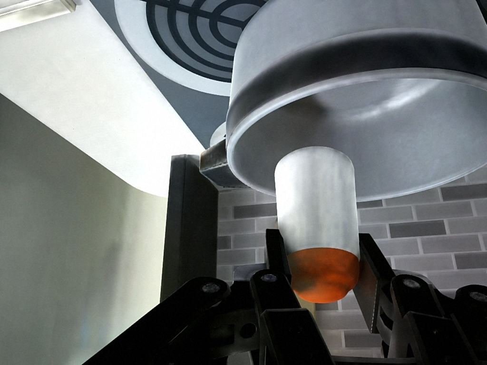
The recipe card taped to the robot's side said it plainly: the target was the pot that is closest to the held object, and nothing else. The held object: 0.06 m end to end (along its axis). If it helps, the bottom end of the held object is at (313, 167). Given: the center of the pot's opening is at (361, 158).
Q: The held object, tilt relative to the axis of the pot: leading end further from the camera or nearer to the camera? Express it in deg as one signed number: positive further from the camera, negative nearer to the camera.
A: +12

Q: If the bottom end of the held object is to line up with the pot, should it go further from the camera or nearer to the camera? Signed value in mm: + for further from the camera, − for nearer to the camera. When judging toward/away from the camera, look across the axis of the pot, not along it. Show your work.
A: Leading end at (313, 167), pot at (361, 158)
Gap along the axis ≈ 4.8 mm
Pushed straight in, it lands at (312, 157)
Its miss has a component of 6.6 px nearer to the camera
Scale that way ≈ 0.92 px/mm
Offset = 6.6 / 0.92 = 7.2 mm
Answer: +7.2

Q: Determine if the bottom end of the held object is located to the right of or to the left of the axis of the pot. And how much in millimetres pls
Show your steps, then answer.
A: Leading end at (313, 167), pot at (361, 158)
Gap along the axis ≈ 4.8 mm
Pushed straight in, it lands at (312, 157)
Its miss has a component of 48.8 px to the left
Scale that way ≈ 2.25 px/mm
Offset = 48.8 / 2.25 = 21.7 mm
Answer: 21.7 mm left

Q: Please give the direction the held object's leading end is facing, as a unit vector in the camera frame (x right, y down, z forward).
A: [0.04, -0.83, 0.56]

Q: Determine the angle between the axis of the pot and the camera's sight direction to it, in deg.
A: 66

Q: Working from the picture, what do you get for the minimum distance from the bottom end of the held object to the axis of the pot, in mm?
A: 22.8
